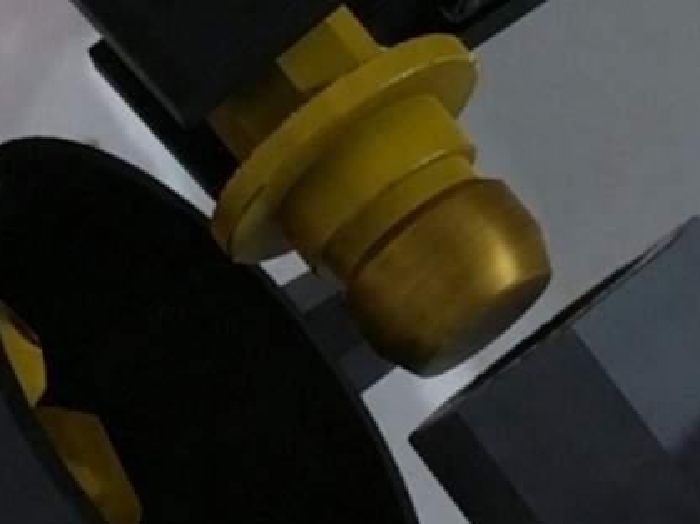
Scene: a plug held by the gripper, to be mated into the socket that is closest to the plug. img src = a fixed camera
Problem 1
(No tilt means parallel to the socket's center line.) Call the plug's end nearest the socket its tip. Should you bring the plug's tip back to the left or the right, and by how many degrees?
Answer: The left, 2°
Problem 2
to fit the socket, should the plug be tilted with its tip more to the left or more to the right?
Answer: left
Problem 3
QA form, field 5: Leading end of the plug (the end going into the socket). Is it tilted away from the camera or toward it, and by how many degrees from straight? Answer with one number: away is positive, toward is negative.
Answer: -13°
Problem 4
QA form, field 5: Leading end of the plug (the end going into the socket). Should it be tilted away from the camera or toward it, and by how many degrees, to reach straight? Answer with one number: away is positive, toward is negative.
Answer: 13°
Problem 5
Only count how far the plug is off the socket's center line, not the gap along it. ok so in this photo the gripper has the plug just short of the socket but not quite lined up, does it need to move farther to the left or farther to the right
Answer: farther to the right
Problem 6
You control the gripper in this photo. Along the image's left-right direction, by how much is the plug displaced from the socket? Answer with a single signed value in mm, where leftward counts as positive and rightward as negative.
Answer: +4 mm
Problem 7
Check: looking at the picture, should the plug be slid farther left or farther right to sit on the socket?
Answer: Farther right
